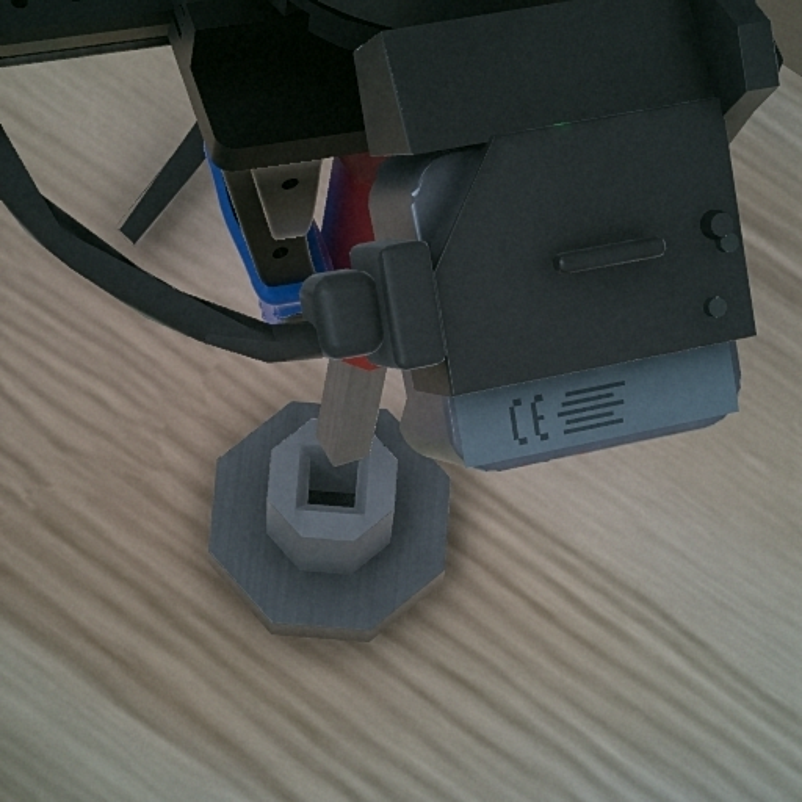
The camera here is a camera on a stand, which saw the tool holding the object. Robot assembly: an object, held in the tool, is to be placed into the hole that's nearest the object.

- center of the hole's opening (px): (332, 479)
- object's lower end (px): (341, 451)
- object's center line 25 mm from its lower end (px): (358, 361)
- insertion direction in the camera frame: [-0.04, 0.36, 0.93]
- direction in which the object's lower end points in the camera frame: [-0.13, 0.63, 0.77]
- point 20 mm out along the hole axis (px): (335, 442)
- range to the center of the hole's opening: 56.6 cm
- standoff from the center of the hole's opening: 28.0 mm

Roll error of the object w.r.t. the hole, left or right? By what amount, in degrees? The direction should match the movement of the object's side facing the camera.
right, 28.9 degrees

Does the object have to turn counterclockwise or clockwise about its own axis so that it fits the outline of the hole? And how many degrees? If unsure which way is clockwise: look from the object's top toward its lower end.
clockwise, 28.9 degrees

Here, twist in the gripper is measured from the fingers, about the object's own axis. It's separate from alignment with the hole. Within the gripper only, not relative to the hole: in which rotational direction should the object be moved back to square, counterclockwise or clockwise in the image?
Clockwise

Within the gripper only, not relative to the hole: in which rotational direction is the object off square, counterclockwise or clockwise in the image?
Counterclockwise

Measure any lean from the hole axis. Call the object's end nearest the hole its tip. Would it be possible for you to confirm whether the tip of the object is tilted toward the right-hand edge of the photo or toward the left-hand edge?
It is tilted toward the left-hand edge.

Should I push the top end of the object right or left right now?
Left

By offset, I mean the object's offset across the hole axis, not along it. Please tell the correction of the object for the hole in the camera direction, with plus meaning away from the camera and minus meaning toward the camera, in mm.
+4.6 mm

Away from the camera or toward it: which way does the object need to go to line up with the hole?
away

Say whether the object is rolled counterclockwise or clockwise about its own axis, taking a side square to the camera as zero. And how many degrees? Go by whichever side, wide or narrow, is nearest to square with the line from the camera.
counterclockwise, 34.3 degrees

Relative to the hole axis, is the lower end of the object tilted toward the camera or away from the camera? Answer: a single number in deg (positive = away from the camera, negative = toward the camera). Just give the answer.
-18.4

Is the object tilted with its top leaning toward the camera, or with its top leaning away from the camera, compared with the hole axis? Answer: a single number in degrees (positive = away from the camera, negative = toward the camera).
18.4
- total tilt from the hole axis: 18.8 degrees
